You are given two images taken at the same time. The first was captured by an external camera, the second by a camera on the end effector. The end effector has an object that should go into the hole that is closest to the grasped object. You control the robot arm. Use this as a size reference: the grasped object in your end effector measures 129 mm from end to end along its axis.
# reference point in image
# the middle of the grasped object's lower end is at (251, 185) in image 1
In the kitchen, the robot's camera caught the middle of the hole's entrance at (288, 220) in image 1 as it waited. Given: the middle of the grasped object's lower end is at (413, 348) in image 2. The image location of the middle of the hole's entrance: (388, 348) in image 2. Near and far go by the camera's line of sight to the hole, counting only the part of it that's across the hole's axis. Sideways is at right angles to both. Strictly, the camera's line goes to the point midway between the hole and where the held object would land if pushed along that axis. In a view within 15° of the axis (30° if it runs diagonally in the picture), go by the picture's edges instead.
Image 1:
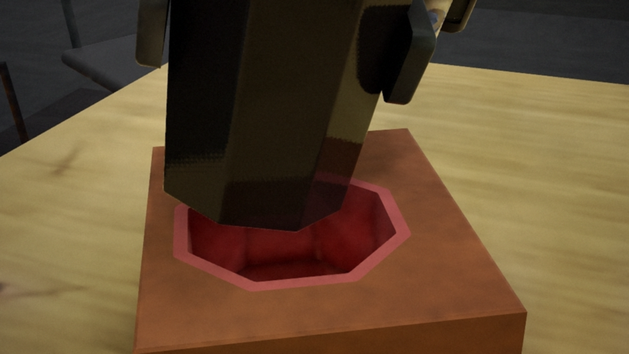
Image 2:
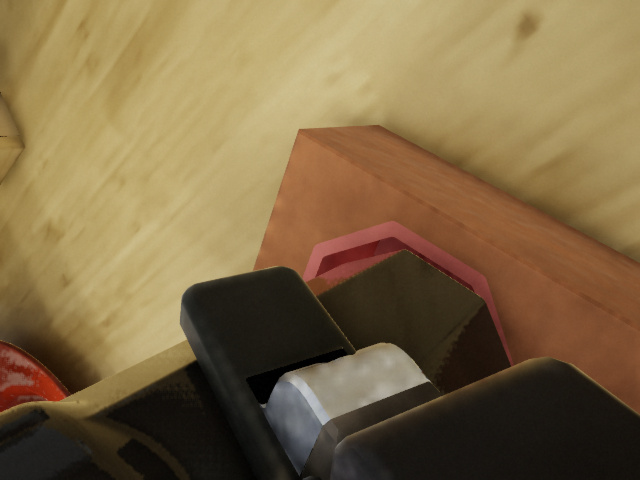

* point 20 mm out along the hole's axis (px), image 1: (286, 158)
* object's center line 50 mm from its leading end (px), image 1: (282, 18)
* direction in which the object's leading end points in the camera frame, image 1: [-0.20, 0.88, 0.42]
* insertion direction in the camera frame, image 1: [0.01, 0.89, 0.46]
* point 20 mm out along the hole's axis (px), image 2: (348, 375)
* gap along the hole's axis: 0.81 cm
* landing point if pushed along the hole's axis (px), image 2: (427, 337)
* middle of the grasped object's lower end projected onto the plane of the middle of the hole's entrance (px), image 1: (252, 209)

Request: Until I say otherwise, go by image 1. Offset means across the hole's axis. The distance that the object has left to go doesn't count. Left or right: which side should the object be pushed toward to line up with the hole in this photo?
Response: right

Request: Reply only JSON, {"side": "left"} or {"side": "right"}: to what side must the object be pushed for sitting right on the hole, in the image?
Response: {"side": "right"}

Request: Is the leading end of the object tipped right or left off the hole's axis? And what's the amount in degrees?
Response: left, 12°

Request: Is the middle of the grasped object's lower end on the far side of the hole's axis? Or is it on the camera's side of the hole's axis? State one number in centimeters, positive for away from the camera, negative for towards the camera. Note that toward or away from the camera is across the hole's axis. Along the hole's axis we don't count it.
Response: 0.74

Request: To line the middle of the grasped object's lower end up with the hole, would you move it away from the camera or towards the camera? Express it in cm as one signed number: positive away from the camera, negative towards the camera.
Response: -0.74
